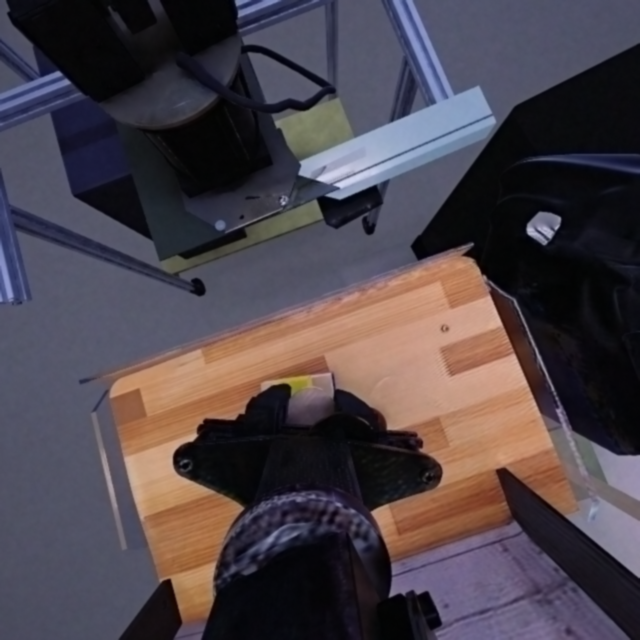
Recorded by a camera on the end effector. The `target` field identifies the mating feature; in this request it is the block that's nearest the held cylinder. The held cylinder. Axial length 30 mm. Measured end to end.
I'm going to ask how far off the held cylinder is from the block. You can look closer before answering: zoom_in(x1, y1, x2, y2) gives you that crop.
zoom_in(210, 330, 380, 500)
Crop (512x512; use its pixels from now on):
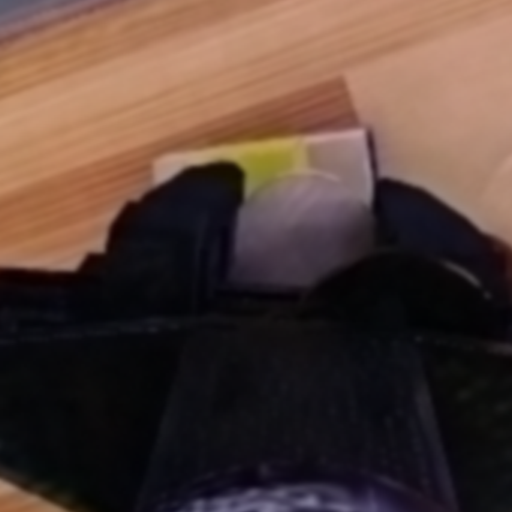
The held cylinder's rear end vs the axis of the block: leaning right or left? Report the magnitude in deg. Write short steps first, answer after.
Leading end at (302, 238)
30 mm back along its center line: (303, 255)
If it were straight, that would be at (286, 274)
The difference has a component of 17.0 px right
At about 5.46 px/mm, that's 17.0 / 5.46 = 3.1 mm
Its rear end leans asin(3.1 / 30) = 6° that way, so its leading end points left
So: right, 6°
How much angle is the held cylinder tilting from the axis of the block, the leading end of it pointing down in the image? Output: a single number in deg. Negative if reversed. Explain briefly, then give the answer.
Leading end at (302, 238)
30 mm back along its center line: (303, 255)
If it were straight, that would be at (286, 274)
The difference has a component of 18.4 px up in the image
At about 5.63 px/mm, that's 18.4 / 5.63 = 3.3 mm
Its rear end leans asin(3.3 / 30) = 6° that way, so its leading end points down in the image
So: 6
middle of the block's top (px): (246, 214)
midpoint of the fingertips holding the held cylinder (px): (304, 229)
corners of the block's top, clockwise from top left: (182, 160), (295, 145), (311, 268), (196, 282)
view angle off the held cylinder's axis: 6°
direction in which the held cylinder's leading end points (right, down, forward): [-0.04, 0.20, 0.98]
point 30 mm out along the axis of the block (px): (223, 241)
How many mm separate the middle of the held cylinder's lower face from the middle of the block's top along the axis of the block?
Can't tell exactly from nearly end-on: probably 9 to 32 mm. A look from the side would help.
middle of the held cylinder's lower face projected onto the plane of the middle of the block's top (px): (312, 217)
